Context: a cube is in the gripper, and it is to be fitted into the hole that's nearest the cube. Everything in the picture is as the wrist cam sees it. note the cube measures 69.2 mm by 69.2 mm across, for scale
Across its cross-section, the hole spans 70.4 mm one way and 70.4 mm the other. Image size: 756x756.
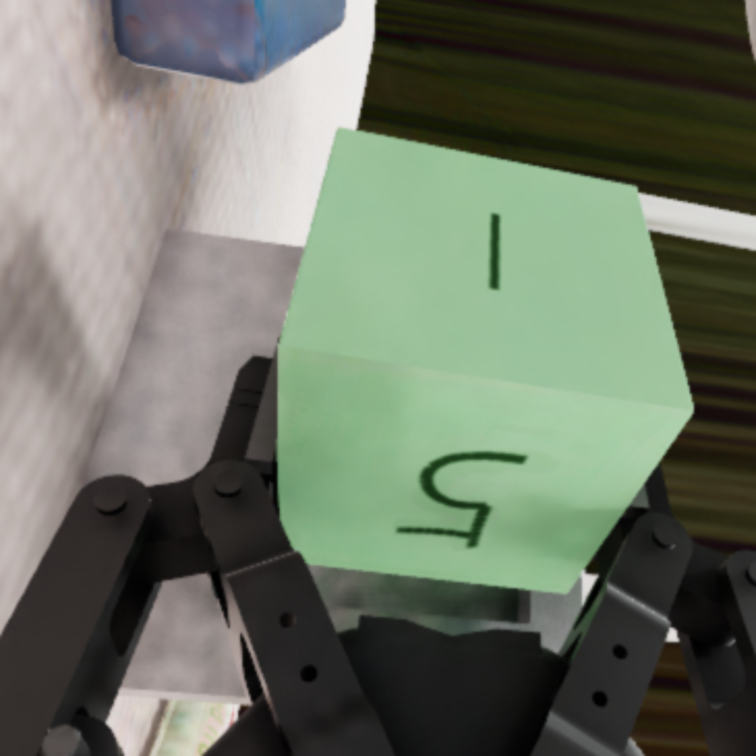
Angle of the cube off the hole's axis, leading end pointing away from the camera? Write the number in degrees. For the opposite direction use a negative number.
-14
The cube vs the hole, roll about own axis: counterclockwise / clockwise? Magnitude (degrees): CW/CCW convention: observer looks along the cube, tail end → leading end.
0°
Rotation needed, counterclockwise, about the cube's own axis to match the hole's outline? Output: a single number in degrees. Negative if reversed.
0
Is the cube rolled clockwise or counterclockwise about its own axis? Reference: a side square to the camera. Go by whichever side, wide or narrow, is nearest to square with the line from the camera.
counterclockwise
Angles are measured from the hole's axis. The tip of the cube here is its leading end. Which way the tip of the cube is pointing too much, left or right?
It points too much to the left.
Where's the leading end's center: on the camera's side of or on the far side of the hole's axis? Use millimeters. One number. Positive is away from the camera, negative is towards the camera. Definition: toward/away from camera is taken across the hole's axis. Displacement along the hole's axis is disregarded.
3
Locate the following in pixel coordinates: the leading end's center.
(432, 460)
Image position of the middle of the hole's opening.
(407, 483)
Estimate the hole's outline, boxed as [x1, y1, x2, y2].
[253, 359, 533, 624]
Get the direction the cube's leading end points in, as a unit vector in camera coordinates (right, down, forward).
[-0.20, 0.63, 0.75]
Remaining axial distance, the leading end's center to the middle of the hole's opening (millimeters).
11 mm
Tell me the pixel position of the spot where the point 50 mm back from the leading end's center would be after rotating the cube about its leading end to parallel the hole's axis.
(457, 364)
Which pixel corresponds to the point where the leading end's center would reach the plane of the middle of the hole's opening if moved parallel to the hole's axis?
(428, 475)
